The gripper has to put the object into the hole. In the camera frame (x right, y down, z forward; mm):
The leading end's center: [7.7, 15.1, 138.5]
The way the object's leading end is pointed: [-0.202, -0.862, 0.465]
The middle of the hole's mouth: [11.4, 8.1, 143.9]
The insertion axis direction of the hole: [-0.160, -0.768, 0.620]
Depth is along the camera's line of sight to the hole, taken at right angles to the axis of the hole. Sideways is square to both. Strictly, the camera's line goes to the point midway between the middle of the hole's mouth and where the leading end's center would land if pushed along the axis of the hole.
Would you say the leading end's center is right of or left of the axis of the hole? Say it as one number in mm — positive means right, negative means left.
-5
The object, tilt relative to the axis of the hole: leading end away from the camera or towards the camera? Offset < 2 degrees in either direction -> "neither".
Towards
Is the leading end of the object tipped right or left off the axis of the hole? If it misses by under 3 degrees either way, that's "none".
none
